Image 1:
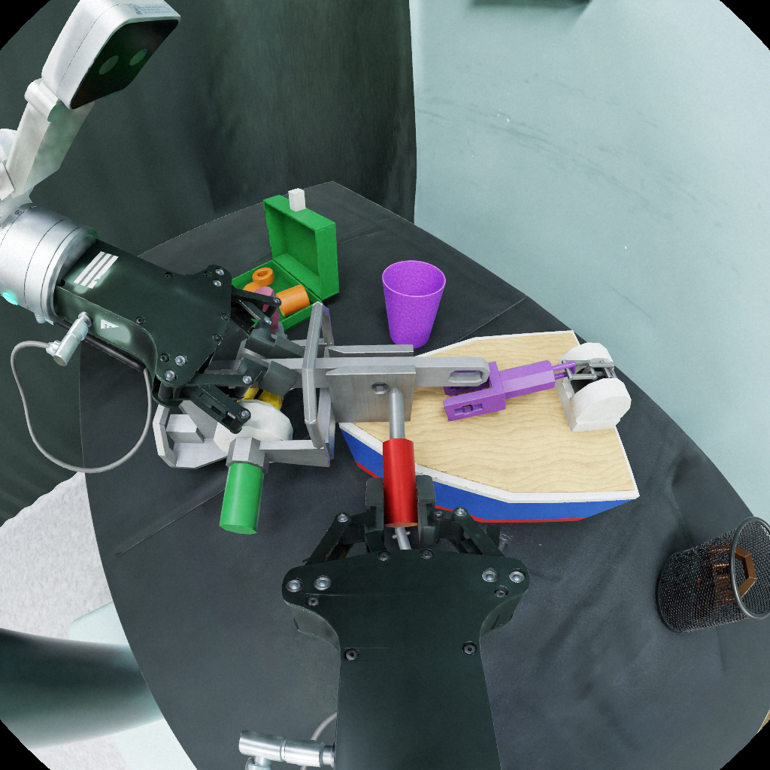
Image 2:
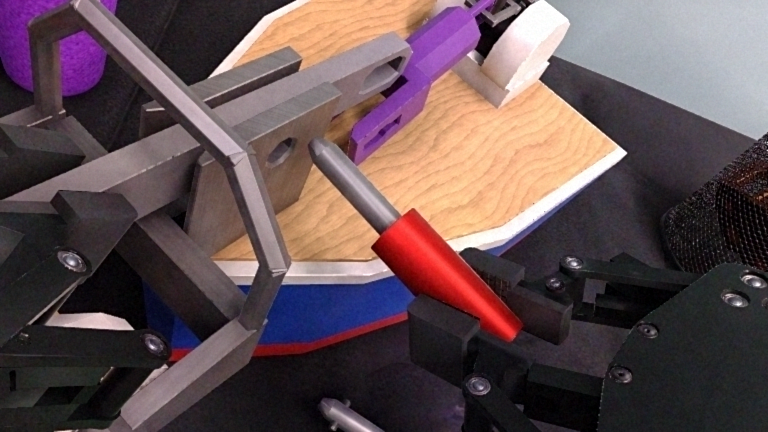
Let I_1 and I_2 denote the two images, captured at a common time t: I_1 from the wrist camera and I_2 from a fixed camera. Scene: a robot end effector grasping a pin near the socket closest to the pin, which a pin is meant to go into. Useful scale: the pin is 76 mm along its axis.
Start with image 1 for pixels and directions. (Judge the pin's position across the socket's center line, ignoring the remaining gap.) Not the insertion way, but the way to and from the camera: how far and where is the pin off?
2 mm too close to the camera

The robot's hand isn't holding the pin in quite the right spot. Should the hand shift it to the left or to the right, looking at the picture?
It should shift it to the left.

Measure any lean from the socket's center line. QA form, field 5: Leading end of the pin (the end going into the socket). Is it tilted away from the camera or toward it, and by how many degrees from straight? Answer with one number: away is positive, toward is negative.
-5.7°
